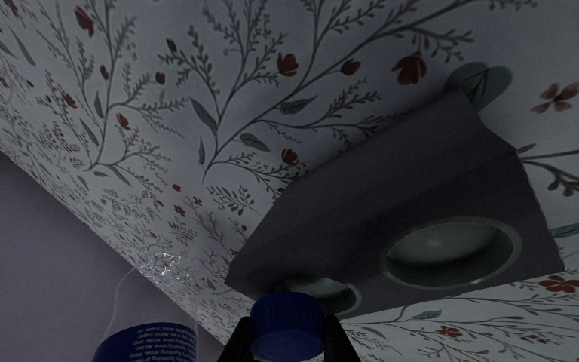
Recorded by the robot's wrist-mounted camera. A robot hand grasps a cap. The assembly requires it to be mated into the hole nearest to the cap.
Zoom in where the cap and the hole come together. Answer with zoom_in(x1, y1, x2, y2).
zoom_in(230, 132, 460, 362)
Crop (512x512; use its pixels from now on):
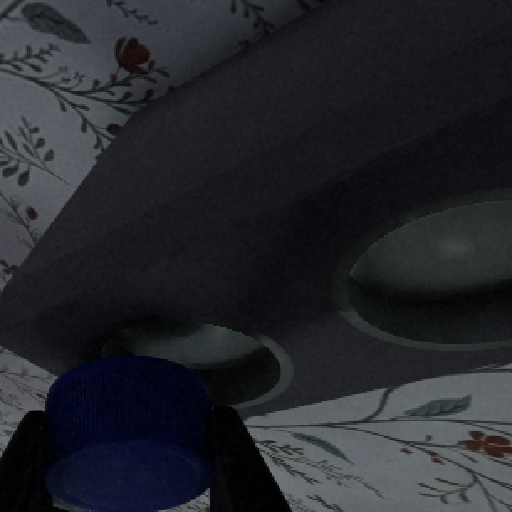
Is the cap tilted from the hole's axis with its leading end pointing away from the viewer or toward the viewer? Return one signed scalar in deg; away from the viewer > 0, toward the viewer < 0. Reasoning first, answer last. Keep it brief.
If it were straight, the cap would be seen about 69° from end-on
It's seen about 63° from end-on
Its rear end leans 69 - 63 = 6° toward the viewer, so its leading end points away from the viewer
=> 6
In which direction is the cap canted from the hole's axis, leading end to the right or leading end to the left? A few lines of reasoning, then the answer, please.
Leading end at [128, 402]
10 mm back along its center line: [129, 464]
If it were straight, that would be at [121, 466]
The difference has a component of 8.3 px to the right
At about 5.96 px/mm, that's 8.3 / 5.96 = 1.4 mm
Its rear end leans asin(1.4 / 10) = 8° that way, so its leading end points to the left
=> Left
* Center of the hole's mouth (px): [188, 368]
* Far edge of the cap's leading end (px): [129, 441]
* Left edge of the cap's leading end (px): [46, 404]
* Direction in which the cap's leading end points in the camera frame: [-0.03, -0.53, 0.85]
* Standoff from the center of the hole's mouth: 7.1 mm
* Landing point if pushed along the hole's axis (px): [132, 362]
